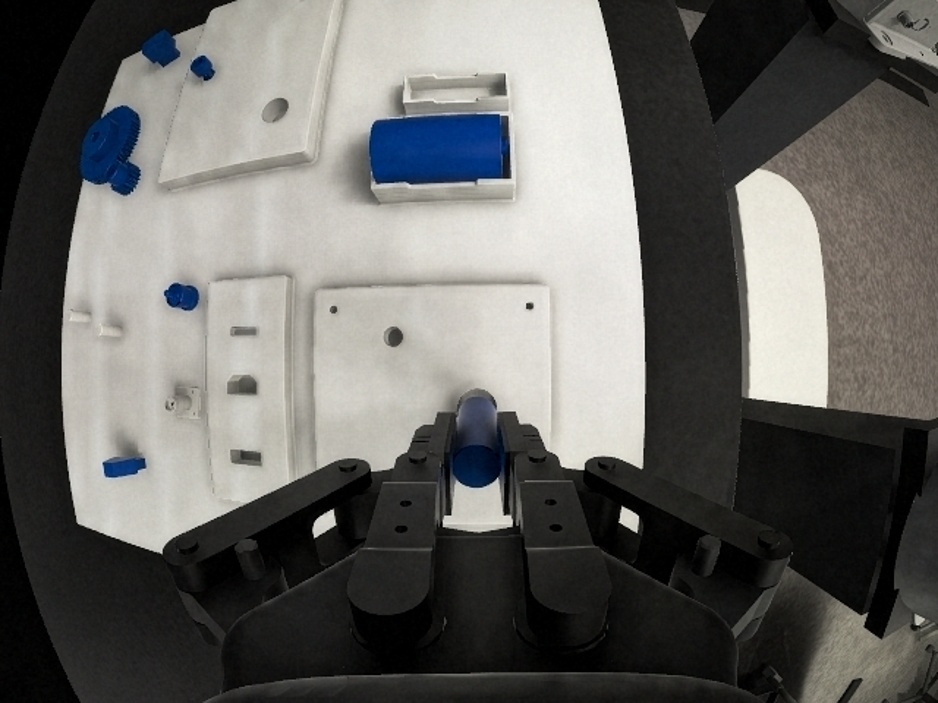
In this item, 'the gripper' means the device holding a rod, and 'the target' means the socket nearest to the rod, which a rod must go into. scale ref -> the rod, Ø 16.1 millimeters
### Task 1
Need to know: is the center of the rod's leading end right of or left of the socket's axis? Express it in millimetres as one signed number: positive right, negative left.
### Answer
0

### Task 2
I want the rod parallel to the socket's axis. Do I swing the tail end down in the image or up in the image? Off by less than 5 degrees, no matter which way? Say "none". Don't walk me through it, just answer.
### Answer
Up

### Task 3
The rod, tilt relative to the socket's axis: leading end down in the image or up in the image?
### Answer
Up
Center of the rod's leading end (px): (477, 413)
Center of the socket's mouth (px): (477, 408)
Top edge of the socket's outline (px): (477, 388)
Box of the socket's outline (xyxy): [457, 389, 496, 427]
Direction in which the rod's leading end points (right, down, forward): [0.02, -0.21, 0.98]

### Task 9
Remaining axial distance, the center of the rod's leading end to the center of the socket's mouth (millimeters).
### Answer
Can't tell exactly when looking along the axis: probably 0 to 15 mm. A look from the side would help.
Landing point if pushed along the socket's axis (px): (477, 412)
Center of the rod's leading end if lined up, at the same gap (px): (476, 409)
